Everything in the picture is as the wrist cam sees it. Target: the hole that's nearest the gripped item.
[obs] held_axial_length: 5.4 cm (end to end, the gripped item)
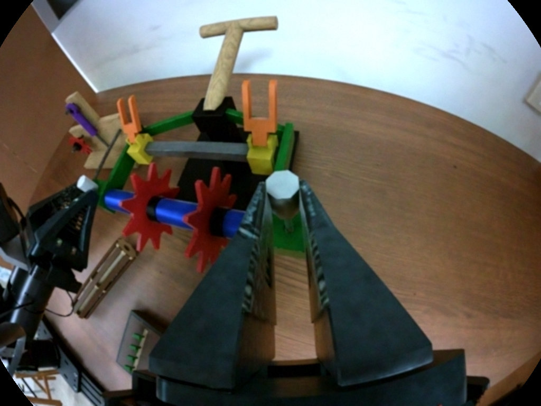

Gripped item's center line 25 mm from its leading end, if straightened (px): (286, 214)

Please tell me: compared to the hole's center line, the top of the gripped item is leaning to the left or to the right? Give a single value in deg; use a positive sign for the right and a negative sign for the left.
+1

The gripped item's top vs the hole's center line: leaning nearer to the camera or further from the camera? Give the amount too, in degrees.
3 degrees further
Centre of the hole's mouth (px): (289, 228)
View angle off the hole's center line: 17 degrees
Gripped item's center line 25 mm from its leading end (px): (286, 212)
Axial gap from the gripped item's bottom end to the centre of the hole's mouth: 1 mm
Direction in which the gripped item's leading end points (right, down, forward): [0.13, 0.45, 0.88]
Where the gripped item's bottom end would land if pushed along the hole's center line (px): (289, 228)
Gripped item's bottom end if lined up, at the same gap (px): (289, 227)
